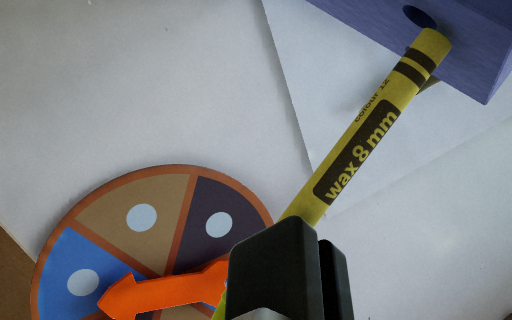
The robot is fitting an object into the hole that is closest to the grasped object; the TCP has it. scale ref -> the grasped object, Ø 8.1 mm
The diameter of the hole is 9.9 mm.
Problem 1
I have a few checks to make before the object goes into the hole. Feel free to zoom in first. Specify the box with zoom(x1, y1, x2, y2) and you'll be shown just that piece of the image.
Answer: zoom(332, 0, 512, 180)
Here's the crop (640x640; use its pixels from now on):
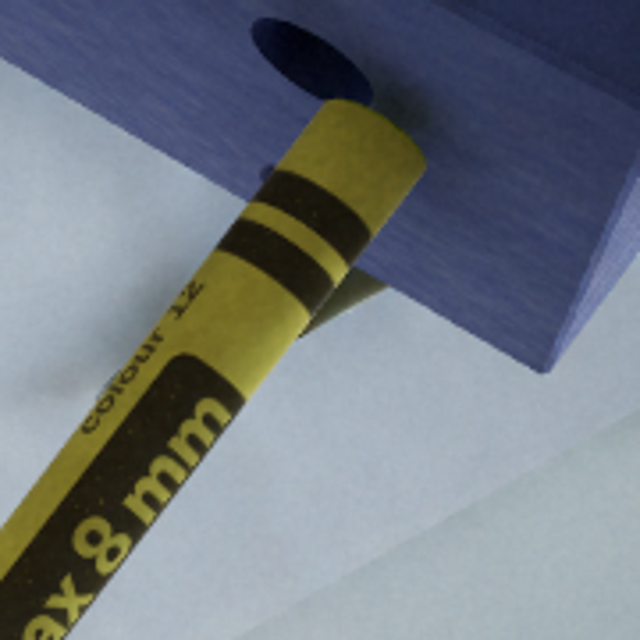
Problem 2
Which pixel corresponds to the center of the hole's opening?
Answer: (311, 64)
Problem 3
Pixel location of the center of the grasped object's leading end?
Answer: (377, 132)
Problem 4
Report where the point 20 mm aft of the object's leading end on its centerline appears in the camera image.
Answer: (194, 372)
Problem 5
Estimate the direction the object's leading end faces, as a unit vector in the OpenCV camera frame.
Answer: [0.60, -0.80, -0.07]
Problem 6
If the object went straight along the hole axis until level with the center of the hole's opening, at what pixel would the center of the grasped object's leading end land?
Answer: (397, 106)
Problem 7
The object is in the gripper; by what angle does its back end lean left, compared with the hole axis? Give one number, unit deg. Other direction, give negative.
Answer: 1
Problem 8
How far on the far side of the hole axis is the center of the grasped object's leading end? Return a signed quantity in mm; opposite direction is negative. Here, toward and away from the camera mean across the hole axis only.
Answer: -2
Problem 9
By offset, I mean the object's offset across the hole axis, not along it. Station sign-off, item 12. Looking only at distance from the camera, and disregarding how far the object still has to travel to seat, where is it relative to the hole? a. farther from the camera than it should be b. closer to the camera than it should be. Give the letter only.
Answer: b
